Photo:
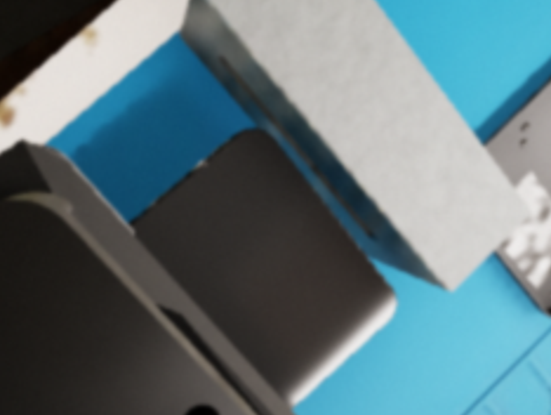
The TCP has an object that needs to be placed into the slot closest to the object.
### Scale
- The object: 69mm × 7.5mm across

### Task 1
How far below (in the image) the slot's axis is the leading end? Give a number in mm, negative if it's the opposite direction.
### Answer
+18.8
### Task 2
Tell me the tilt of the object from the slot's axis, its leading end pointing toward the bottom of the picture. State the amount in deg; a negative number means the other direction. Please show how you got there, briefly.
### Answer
Leading end at (332, 215)
30 mm back along its center line: (252, 285)
If it were straight, that would be at (255, 288)
The difference has a component of 4.3 px toward the top of the picture
At about 3.6 px/mm, that's 4.3 / 3.6 = 1.2 mm
Its tail end leans asin(1.2 / 30) = 2° that way, so its leading end points toward the bottom of the picture
=> +2
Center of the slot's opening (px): (301, 153)
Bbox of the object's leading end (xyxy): [259, 125, 401, 298]
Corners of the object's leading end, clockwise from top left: (259, 126), (264, 125), (401, 298), (391, 292)
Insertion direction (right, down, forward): [0.72, -0.68, 0.09]
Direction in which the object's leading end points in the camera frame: [0.75, -0.65, 0.09]
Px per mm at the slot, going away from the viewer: 0.7
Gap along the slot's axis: 6.2 mm
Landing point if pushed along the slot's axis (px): (348, 200)
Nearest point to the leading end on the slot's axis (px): (285, 167)
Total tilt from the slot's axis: 2°
